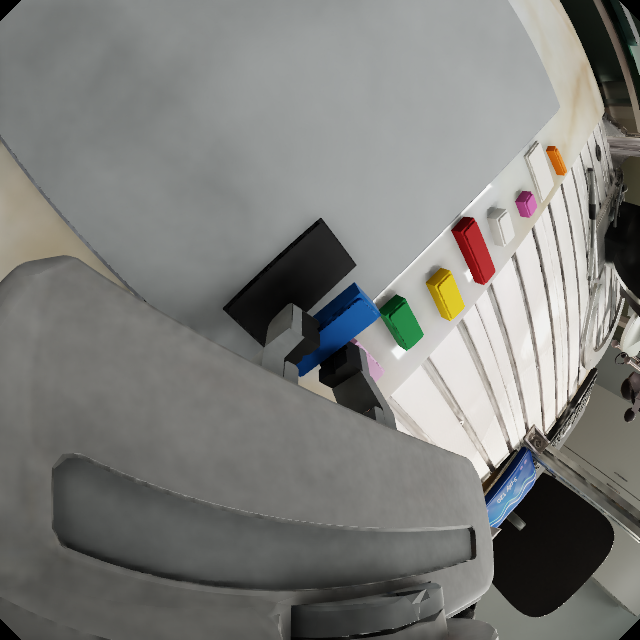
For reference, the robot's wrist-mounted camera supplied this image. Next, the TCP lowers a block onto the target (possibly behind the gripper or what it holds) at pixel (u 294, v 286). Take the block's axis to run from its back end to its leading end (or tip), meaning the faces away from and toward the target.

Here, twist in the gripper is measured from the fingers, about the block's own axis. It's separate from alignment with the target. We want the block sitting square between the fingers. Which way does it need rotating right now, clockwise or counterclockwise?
It needs rotating counterclockwise, by 8°.
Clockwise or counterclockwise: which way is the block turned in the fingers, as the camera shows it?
clockwise
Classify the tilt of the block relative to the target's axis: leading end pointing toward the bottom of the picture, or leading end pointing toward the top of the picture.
up
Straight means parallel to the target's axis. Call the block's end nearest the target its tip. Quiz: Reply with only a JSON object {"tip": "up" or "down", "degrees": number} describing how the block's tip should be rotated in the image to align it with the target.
{"tip": "down", "degrees": 13}
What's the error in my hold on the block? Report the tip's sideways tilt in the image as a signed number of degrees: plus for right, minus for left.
12°
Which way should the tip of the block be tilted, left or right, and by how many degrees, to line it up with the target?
Left, 12 degrees
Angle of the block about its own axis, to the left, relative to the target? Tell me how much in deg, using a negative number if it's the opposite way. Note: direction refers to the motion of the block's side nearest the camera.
6
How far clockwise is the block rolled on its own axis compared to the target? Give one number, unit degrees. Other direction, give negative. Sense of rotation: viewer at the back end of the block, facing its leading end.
-6
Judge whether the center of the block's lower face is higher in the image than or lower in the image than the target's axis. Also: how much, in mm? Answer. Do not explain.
15.9 mm lower
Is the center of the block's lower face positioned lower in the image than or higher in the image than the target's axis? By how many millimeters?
15.9 mm lower
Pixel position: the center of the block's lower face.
(324, 326)
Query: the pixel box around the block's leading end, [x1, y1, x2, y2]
[275, 281, 375, 364]
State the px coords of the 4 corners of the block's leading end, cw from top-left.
(275, 347), (354, 281), (375, 304), (298, 364)
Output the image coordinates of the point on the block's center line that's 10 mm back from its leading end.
(328, 339)
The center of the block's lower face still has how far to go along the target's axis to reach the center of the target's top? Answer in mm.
16.6 mm
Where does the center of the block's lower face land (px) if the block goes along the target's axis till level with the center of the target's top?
(312, 314)
